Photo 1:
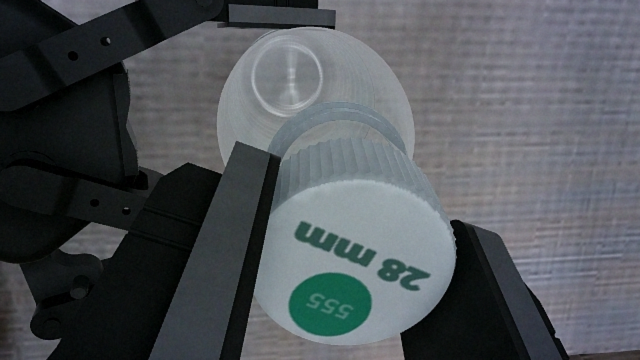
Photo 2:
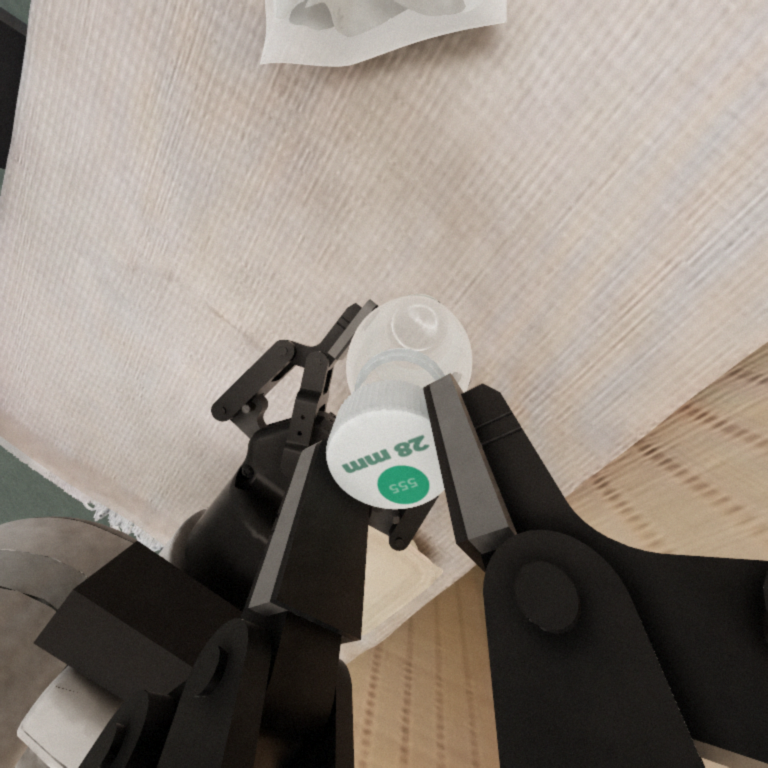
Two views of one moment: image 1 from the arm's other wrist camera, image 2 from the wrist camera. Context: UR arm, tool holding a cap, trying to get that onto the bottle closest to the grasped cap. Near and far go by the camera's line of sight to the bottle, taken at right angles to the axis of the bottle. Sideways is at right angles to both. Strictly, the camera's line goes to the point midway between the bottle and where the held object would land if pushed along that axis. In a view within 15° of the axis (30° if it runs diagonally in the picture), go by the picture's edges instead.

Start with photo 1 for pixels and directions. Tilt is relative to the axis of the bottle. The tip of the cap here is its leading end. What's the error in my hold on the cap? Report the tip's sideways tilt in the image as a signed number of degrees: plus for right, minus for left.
8°

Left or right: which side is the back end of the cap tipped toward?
Left

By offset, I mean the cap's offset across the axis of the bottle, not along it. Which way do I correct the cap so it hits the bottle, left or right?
right

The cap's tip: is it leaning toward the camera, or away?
toward

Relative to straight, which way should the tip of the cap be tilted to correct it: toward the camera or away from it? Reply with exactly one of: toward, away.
away

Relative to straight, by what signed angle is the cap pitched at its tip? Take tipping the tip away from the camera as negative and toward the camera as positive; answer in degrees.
+5°
